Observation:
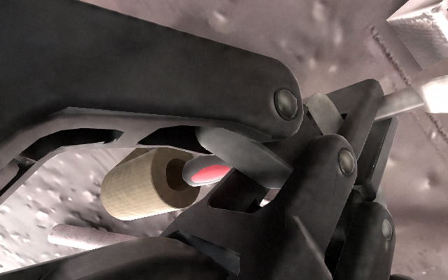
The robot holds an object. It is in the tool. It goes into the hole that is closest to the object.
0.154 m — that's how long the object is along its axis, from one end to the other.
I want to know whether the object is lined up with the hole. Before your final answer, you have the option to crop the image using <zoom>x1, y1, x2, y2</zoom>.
<zoom>130, 110, 250, 230</zoom>
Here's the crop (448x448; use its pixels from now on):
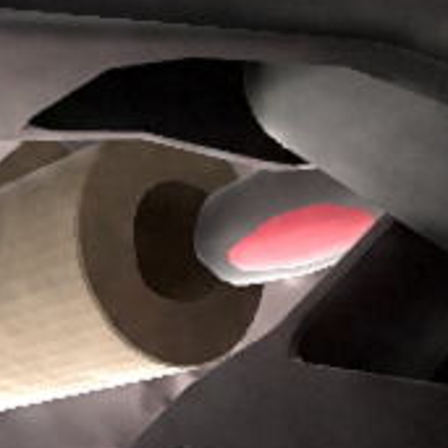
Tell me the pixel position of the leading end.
(216, 242)
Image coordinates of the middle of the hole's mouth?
(182, 240)
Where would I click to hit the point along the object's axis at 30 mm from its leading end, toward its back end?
(325, 205)
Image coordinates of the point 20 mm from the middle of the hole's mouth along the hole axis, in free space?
(266, 212)
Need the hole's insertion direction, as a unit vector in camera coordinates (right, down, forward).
[-0.80, 0.31, 0.52]
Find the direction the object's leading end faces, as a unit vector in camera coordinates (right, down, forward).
[-0.67, 0.30, 0.68]
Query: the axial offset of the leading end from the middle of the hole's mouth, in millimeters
4.6 mm
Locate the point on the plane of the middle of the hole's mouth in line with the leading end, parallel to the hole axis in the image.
(198, 248)
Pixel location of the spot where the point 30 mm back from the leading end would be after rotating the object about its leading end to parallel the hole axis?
(350, 199)
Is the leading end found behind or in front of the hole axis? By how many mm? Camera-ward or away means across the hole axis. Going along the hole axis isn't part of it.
Behind, 3.2 mm
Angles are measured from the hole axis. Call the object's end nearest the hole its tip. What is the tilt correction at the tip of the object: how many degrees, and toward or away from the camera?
12° toward the camera
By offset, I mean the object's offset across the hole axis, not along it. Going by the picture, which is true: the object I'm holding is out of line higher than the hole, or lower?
lower
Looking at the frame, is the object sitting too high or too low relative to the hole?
Too low
